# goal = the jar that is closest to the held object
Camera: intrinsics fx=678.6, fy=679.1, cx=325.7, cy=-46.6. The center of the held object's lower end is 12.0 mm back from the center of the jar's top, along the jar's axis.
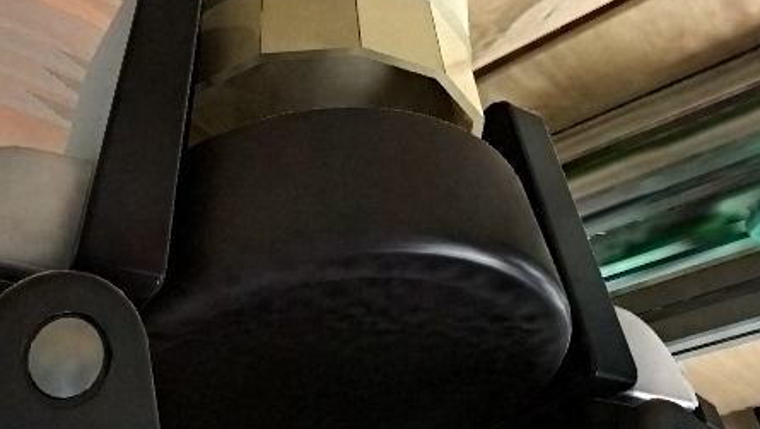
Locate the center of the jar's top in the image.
(320, 155)

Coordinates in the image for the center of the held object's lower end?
(322, 247)

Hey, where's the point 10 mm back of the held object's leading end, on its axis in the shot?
(331, 335)

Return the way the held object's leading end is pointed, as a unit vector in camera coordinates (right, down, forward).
[-0.10, -0.57, 0.82]

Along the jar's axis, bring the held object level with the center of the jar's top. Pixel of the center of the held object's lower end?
(318, 157)

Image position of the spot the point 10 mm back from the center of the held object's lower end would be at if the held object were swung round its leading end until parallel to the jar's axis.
(326, 340)

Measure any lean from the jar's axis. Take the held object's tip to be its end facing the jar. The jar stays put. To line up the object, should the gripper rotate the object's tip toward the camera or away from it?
Rotate the tip 7° toward the camera.

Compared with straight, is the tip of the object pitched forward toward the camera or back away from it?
The tip is pitched back away from the camera.

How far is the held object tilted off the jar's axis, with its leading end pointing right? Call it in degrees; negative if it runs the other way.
-3

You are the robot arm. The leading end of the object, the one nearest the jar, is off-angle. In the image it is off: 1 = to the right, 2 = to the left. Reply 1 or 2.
2

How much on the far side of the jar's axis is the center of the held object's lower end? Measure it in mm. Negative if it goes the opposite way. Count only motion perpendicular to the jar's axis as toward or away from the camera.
0
